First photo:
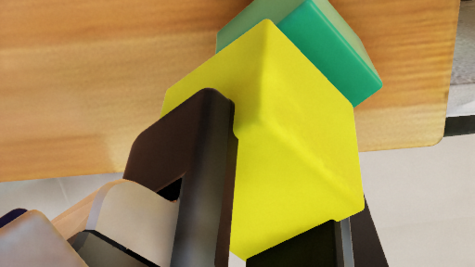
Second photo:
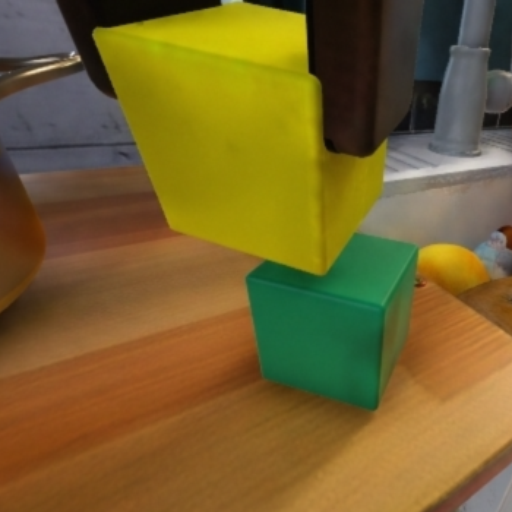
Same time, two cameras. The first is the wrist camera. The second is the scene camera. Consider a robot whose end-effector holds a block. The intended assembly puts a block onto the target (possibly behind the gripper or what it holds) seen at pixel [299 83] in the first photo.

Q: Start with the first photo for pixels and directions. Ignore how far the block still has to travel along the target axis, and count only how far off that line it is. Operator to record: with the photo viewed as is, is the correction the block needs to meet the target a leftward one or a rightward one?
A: Rightward
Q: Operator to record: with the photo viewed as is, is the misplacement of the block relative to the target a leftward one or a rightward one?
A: Leftward
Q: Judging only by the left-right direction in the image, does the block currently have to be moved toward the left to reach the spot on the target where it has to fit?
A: No
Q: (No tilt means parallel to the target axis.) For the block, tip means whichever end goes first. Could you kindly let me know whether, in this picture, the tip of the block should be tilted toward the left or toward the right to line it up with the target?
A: The tip should be tilted toward the left.
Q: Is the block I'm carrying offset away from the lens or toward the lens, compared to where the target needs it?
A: It's offset toward the lens.
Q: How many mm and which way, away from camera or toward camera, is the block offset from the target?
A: 4.4 mm toward the camera.
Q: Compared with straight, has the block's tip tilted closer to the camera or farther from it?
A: Closer to the camera.
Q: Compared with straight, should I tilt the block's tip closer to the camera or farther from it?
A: Farther from the camera.
